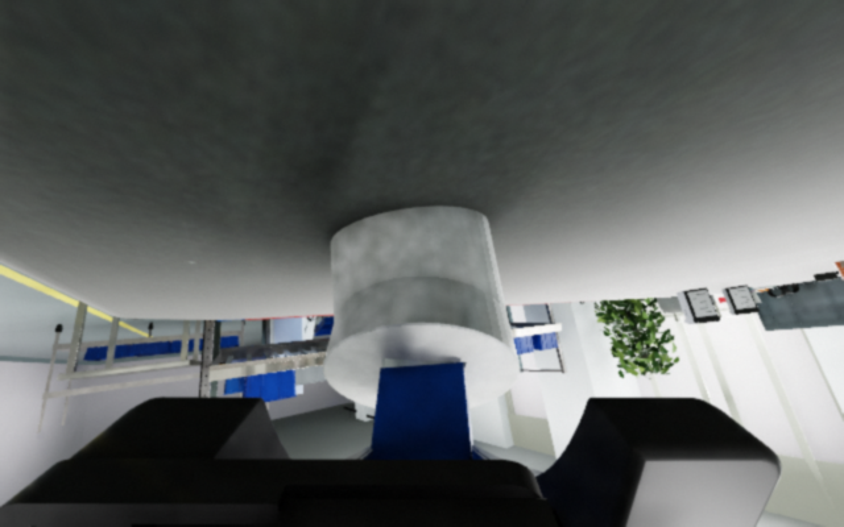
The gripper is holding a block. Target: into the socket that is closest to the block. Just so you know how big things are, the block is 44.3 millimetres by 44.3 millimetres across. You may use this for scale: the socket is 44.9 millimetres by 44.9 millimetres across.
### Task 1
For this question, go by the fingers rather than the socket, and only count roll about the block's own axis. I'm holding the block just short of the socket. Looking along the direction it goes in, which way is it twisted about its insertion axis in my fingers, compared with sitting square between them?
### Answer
Counterclockwise
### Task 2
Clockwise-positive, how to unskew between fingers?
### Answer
+10°
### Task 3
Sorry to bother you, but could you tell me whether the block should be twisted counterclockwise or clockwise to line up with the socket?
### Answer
Clockwise
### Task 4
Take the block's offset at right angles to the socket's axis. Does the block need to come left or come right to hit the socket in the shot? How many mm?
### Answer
Left, 4 mm
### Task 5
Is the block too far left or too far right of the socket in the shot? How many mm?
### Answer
Right, 4 mm
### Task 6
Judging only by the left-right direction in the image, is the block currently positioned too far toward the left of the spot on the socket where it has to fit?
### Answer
No
